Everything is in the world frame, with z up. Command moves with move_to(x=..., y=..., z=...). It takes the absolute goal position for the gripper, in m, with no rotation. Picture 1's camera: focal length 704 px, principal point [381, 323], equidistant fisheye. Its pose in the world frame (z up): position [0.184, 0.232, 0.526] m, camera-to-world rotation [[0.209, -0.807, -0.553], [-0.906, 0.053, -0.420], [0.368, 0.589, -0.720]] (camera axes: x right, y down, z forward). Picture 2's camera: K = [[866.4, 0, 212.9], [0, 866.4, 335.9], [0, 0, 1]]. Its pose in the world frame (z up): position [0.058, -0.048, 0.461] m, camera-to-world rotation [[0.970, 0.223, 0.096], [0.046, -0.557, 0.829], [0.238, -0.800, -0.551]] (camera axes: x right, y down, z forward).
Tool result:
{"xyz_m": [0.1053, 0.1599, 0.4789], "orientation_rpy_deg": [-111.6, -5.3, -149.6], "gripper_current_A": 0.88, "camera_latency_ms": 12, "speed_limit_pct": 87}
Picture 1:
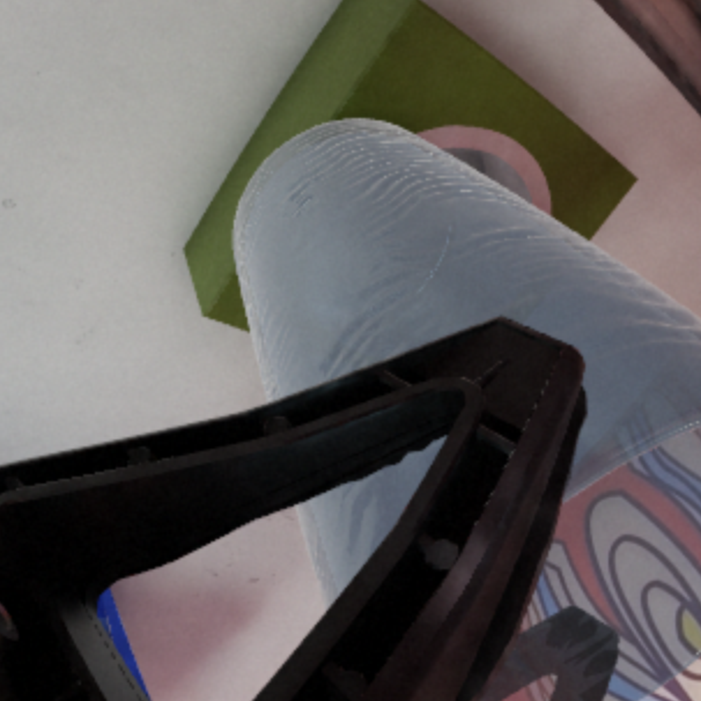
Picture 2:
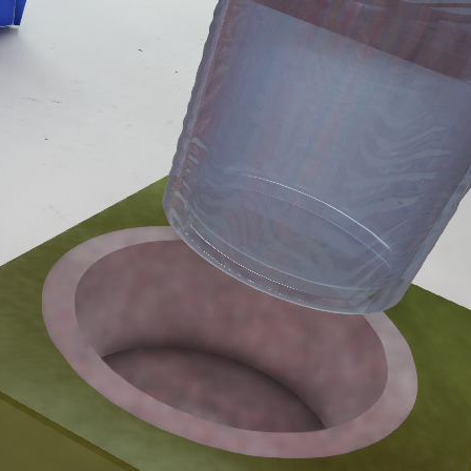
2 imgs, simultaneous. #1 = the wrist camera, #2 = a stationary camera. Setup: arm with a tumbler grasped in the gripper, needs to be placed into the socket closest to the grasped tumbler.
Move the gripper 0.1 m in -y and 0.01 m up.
move_to(x=0.1053, y=0.0599, z=0.4889)
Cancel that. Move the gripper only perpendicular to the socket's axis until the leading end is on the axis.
move_to(x=0.0944, y=0.1247, z=0.4789)
